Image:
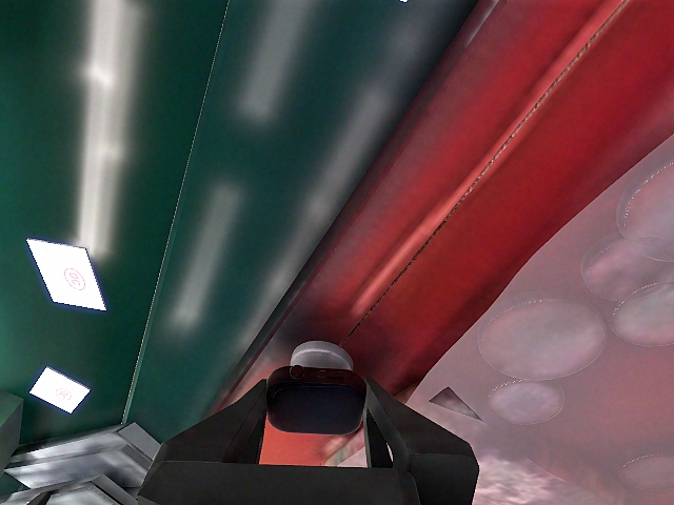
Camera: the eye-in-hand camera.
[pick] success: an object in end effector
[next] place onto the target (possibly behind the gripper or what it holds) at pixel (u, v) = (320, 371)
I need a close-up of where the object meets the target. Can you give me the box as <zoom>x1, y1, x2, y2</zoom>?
<zoom>270, 340, 390, 460</zoom>
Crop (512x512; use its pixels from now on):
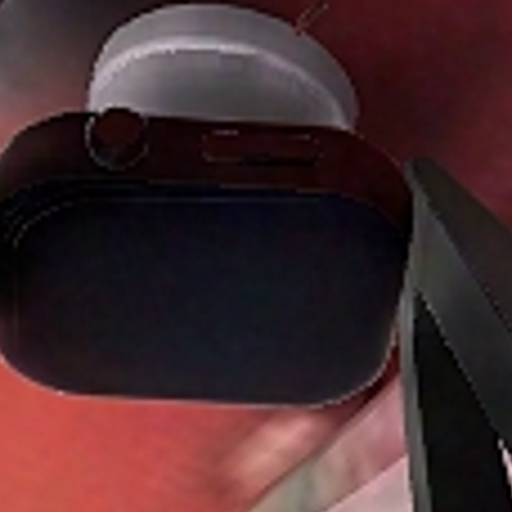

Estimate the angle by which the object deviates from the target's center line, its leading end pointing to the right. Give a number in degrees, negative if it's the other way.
-8

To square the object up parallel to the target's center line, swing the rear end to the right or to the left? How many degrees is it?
left, 8 degrees

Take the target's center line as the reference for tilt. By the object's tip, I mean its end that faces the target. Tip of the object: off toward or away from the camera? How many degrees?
Away, 2°

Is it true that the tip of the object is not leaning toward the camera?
Yes

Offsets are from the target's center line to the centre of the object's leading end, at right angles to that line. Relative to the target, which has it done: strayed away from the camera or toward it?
away

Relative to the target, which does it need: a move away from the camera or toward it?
toward

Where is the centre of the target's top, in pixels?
x=217, y=133

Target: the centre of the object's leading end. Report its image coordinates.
x=199, y=214

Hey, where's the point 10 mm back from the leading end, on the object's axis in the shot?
x=194, y=297

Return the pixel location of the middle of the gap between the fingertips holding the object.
x=198, y=213

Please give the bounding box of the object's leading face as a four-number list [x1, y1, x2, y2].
[10, 93, 402, 322]

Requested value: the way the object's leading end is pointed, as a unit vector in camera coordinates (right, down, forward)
[0.02, -0.60, 0.80]

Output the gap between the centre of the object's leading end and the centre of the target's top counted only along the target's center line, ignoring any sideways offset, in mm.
9.4 mm

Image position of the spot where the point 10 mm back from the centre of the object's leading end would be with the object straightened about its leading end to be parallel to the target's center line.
x=181, y=296

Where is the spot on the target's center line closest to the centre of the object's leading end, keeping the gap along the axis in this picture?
x=201, y=205

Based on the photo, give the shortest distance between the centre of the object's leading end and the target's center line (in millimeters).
1.7 mm
